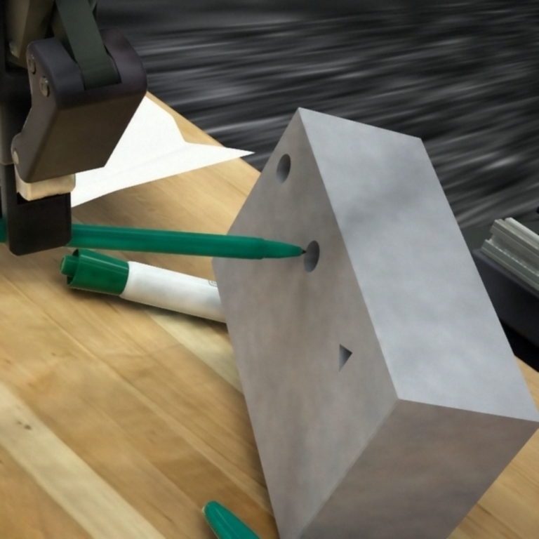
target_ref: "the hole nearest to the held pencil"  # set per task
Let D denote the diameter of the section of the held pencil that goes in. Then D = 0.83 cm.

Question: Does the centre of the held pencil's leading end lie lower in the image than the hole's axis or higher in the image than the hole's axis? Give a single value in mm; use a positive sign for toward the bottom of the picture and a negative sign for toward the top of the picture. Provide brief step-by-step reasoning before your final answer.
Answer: Leading end at (306, 252), hole at (311, 256)
Gap along the axis ≈ 0.2 mm
Pushed straight in, it lands at (306, 252)
Its miss has a component of 3.4 px toward the top of the picture
Scale that way ≈ 2.64 px/mm
Offset = 3.4 / 2.64 = 1.3 mm
Answer: -1.3

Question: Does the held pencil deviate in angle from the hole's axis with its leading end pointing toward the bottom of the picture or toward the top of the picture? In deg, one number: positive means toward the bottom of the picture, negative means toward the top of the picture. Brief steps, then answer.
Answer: Leading end at (306, 252)
50 mm back along its center line: (196, 244)
If it were straight, that would be at (186, 227)
The difference has a component of 14.9 px toward the bottom of the picture
At about 2.76 px/mm, that's 14.9 / 2.76 = 5.4 mm
Its rear end leans asin(5.4 / 50) = 6° that way, so its leading end points toward the top of the picture
Answer: -6

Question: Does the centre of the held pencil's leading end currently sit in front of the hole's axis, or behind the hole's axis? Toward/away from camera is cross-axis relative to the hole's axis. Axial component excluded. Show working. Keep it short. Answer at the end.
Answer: Leading end at (306, 252), hole at (311, 256)
Gap along the axis ≈ 0.2 mm
Pushed straight in, it lands at (306, 252)
Its miss has a component of 5.7 px away from the viewer
Scale that way ≈ 1.2 px/mm
Offset = 5.7 / 1.2 = 4.8 mm
Answer: behind

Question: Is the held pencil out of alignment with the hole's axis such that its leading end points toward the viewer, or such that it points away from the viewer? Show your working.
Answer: If it were straight, the held pencil would be seen about 63° from end-on
It's seen about 52° from end-on
Its rear end leans 63 - 52 = 11° toward the viewer, so its leading end points away from the viewer
Answer: away
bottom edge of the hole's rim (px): (308, 272)
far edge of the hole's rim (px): (304, 255)
